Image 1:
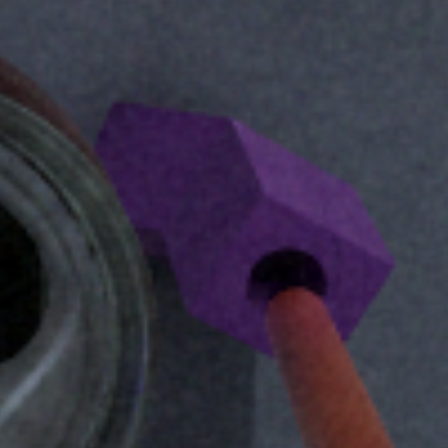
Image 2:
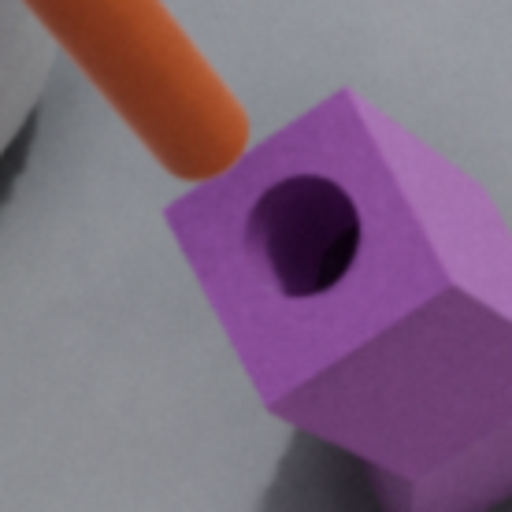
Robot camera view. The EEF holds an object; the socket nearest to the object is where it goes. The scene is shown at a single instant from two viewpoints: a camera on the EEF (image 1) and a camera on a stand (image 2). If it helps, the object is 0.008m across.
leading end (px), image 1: (296, 319)
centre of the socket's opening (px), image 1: (286, 286)
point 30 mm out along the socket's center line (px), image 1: (324, 375)
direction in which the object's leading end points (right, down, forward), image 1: [-0.19, -0.27, 0.95]
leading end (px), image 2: (204, 138)
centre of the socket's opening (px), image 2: (301, 236)
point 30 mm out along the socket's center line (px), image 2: (133, 133)
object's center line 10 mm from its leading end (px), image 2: (151, 73)
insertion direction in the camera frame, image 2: [0.25, 0.13, 0.96]
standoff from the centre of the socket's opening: 18.1 mm
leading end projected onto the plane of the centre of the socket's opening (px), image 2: (301, 200)
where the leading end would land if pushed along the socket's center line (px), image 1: (275, 267)

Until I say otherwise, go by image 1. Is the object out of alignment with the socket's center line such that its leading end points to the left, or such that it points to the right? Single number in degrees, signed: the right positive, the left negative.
0

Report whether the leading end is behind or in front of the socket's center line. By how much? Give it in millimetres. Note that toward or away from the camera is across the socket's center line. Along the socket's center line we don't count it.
in front, 3.1 mm

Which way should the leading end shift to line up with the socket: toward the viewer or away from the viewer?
away

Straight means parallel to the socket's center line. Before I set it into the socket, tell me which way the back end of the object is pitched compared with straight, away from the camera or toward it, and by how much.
Toward the camera by 13°

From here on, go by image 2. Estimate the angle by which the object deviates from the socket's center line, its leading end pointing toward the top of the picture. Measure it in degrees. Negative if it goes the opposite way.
-13

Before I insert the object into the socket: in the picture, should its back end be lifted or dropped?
Dropped

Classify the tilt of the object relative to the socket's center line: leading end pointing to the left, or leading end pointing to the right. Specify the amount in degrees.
left, 2 deg

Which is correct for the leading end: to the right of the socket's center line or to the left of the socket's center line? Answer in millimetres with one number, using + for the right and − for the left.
-0.1
